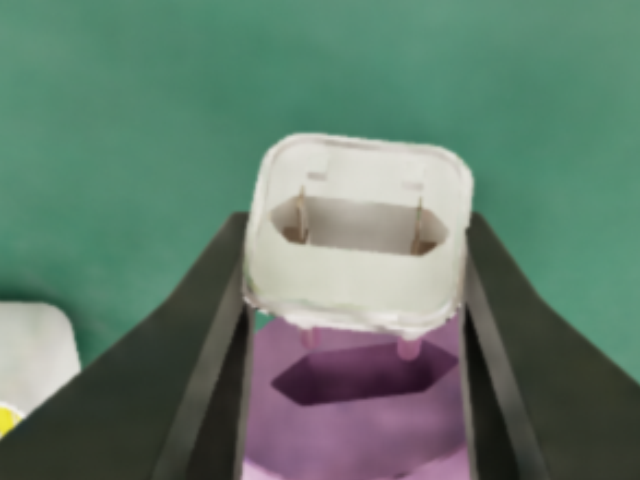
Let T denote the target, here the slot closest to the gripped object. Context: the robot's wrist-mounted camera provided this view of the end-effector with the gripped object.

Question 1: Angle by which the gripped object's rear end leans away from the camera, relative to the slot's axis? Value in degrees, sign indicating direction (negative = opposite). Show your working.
If it were straight, the gripped object would be seen about 51° from end-on
It's seen about 28° from end-on
Its rear end leans 51 - 28 = 23° closer to the camera, so its leading end points farther from the camera
Answer: -23
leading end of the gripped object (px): (359, 349)
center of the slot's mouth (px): (364, 372)
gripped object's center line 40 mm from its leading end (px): (358, 225)
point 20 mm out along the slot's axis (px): (342, 286)
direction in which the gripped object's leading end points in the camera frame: [0.00, 0.53, 0.85]
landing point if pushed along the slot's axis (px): (364, 369)
